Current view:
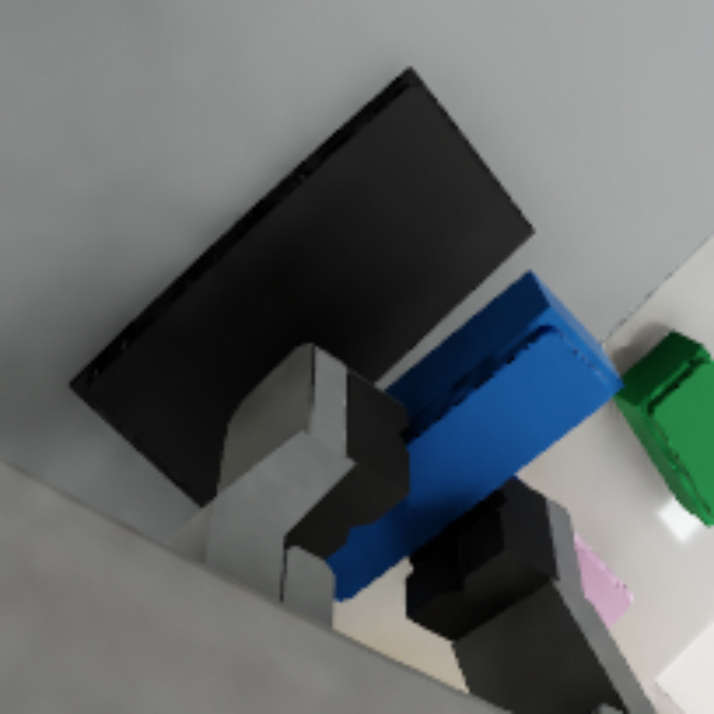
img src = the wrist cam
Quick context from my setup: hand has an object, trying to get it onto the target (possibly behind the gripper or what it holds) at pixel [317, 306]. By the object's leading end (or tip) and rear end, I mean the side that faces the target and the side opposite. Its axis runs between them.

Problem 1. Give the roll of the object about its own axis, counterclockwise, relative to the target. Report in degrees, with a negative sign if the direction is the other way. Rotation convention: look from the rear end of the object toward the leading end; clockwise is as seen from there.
+6

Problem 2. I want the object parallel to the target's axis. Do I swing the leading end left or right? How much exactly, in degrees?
12° left

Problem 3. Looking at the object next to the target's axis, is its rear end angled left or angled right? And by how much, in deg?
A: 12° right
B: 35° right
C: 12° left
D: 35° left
C

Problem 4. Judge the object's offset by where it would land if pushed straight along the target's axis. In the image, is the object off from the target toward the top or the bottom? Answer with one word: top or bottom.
bottom

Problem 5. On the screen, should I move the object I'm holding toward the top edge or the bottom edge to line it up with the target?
top

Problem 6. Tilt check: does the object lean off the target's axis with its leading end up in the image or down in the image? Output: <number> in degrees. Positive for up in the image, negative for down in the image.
+13

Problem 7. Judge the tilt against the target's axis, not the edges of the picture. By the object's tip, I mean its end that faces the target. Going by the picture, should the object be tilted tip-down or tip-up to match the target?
tip-down

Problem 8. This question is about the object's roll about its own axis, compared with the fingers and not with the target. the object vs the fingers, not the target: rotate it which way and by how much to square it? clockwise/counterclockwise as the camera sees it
counterclockwise, 8°
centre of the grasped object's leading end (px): [425, 424]
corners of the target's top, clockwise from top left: [79, 390], [416, 76], [535, 234], [227, 526]
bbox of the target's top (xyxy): [79, 76, 535, 526]
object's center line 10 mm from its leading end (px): [438, 470]
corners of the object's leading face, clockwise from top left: [253, 498], [530, 268], [602, 346], [334, 557]
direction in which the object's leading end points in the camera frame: [-0.15, -0.55, 0.82]
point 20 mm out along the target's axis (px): [365, 347]
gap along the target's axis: 16.6 mm
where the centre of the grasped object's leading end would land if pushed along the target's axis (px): [381, 384]
